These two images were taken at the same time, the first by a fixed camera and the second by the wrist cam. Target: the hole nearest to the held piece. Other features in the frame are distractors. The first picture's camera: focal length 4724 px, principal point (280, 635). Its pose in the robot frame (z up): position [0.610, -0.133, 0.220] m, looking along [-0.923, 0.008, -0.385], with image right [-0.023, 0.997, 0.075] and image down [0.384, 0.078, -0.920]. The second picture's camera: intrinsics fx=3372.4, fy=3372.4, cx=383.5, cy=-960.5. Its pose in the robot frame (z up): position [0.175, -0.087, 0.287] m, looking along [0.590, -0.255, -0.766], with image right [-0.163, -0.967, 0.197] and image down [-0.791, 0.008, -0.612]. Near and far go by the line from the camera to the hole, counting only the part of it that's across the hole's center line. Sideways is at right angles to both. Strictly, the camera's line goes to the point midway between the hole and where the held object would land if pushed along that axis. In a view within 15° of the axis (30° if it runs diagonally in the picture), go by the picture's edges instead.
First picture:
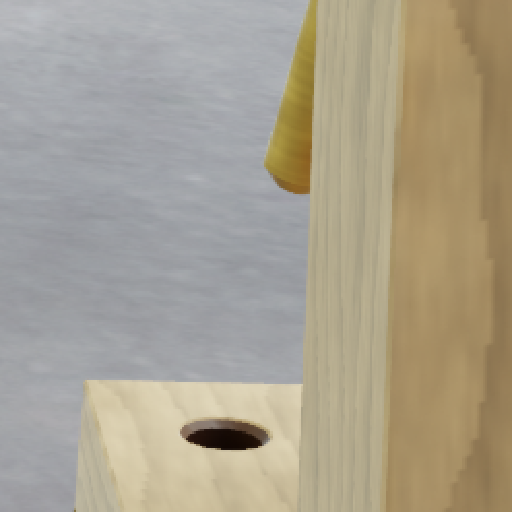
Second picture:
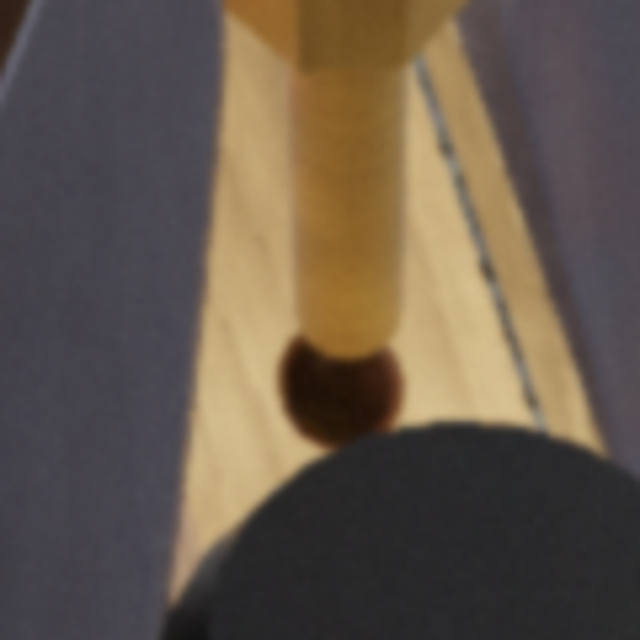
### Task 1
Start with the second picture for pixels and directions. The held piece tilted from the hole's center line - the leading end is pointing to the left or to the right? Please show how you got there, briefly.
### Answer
Leading end at (348, 314)
30 mm back along its center line: (346, 74)
If it were straight, that would be at (466, 112)
The difference has a component of 121.9 px to the left
At about 21.09 px/mm, that's 121.9 / 21.09 = 5.8 mm
Its upper end leans asin(5.8 / 30) = 11° that way, so its leading end points to the right
Answer: right
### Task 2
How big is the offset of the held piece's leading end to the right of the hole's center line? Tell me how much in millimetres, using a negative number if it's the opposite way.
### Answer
-1.7
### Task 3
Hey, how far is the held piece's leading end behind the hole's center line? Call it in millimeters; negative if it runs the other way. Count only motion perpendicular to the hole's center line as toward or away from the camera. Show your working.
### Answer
The second picture: leading end at (348, 314), hole at (341, 383)
The first picture: leading end at (293, 186), hole at (225, 433)
Let g be the gap along the axis, d the offset away from the second picture's camera, and s the offset to the right in the second picture
s ≈ -1.7 mm
In the second picture it looks 3.2 mm out along the axis: 0.34 g + 0.94 d + 0.01 s = 3.2
In the first picture it looks 21.2 mm out along the axis: 0.94 g - 0.26 d + 0.23 s = 21.2
Solving: g = 21.7 mm, d = -4.4 mm
Answer: -4.4
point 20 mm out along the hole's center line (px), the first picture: (241, 210)
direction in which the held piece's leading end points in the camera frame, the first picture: [-0.25, 0.85, 0.45]
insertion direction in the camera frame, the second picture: [-0.20, 0.61, 0.77]
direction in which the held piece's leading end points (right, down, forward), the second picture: [0.00, 0.67, 0.75]
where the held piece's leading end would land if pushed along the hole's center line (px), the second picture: (279, 431)
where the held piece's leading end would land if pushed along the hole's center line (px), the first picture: (274, 427)
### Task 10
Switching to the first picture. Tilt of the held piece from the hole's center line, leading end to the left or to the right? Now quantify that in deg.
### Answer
10° left
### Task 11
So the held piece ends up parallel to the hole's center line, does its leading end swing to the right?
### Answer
yes
